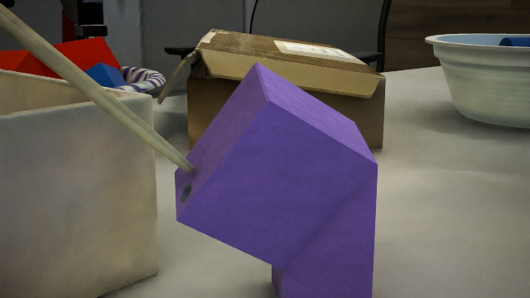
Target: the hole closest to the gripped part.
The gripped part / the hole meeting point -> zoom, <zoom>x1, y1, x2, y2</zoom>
<zoom>110, 90, 250, 230</zoom>
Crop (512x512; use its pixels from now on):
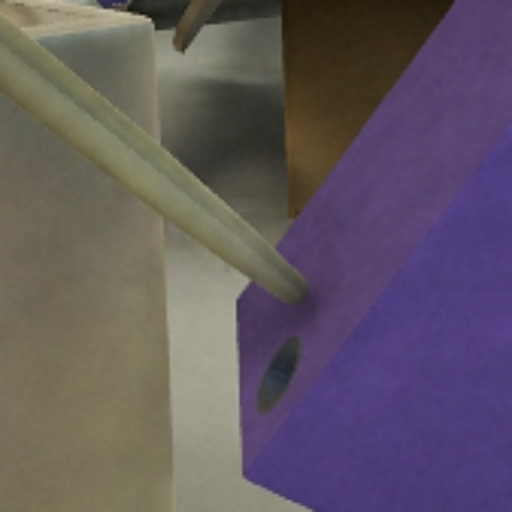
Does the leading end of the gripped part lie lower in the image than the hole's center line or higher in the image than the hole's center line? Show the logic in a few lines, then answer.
Leading end at (301, 295), hole at (278, 375)
Gap along the axis ≈ 1.2 mm
Pushed straight in, it lands at (314, 302)
Its miss has a component of 81.4 px up in the image
Scale that way ≈ 12.98 px/mm
Offset = 81.4 / 12.98 = 6.3 mm
So: higher
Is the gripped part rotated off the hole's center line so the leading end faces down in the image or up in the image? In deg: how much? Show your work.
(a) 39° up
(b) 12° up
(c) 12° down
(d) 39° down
Leading end at (301, 295)
20 mm back along its center line: (102, 135)
If it were straight, that would be at (72, 179)
The difference has a component of 53.6 px up in the image
At about 13.55 px/mm, that's 53.6 / 13.55 = 4.0 mm
Its rear end leans asin(4.0 / 20) = 12° that way, so its leading end points down in the image
So: c
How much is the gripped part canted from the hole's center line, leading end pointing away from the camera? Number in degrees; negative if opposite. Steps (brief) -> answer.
If it were straight, the gripped part would be seen about 71° from end-on
It's seen about 71° from end-on
Its rear end leans 71 - 71 = 0°
So: 0
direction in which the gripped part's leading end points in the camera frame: [0.69, 0.61, 0.39]
